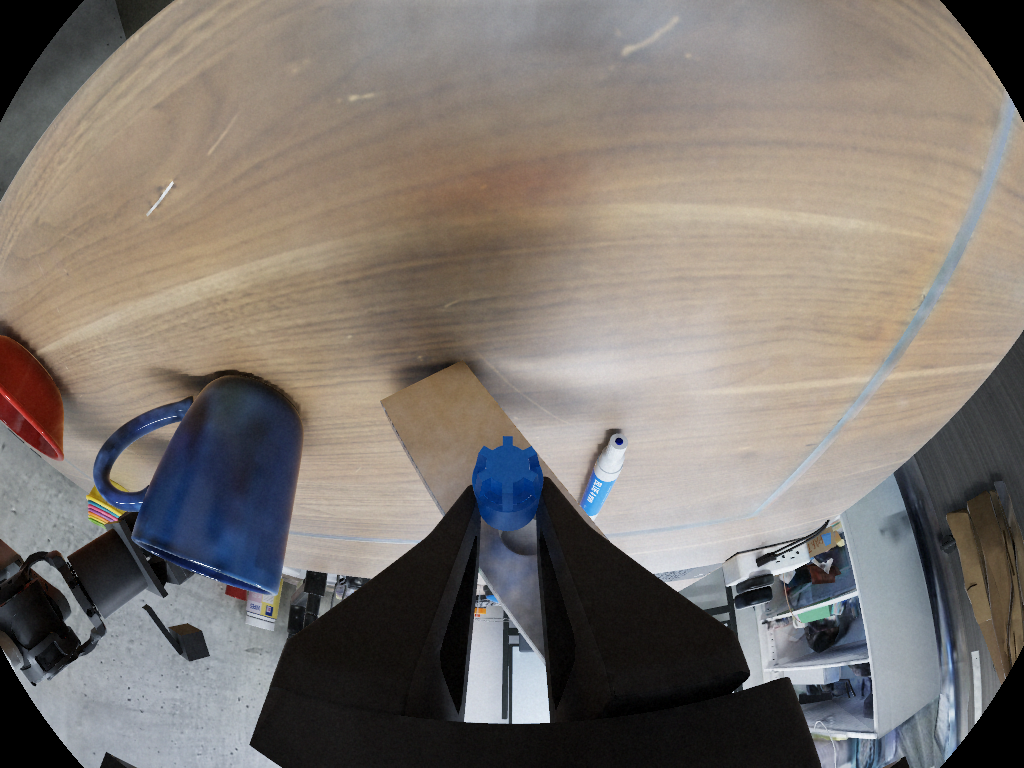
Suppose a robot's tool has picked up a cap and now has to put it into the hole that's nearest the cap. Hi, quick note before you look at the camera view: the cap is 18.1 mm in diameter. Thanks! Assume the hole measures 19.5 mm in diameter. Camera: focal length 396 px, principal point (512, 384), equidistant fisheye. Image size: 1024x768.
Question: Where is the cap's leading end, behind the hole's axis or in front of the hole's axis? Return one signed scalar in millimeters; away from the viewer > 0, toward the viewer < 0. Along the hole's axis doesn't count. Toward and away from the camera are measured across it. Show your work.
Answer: Leading end at (507, 502), hole at (527, 528)
Gap along the axis ≈ 19.8 mm
Pushed straight in, it lands at (508, 523)
Its miss has a component of 4.0 px away from the viewer
Scale that way ≈ 2.73 px/mm
Offset = 4.0 / 2.73 = 1.5 mm
Answer: +1.5
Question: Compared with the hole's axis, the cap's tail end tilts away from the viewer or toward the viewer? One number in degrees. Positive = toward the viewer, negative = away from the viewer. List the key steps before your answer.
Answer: If it were straight, the cap would be seen about 22° from end-on
It's seen about 19° from end-on
Its tail end leans 22 - 19 = 3° toward the viewer, so its leading end points away from the viewer
Answer: +3
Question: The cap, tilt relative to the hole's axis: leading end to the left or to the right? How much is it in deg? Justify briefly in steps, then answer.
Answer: Leading end at (507, 502)
20 mm back along its center line: (507, 477)
If it were straight, that would be at (506, 474)
The difference has a component of 1.2 px to the right
At about 3.95 px/mm, that's 1.2 / 3.95 = 0.3 mm
Its tail end leans asin(0.3 / 20) = 1° that way, so its leading end points to the left
Answer: Left, 1 degree
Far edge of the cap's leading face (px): (508, 475)
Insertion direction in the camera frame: [0.01, 0.63, 0.78]
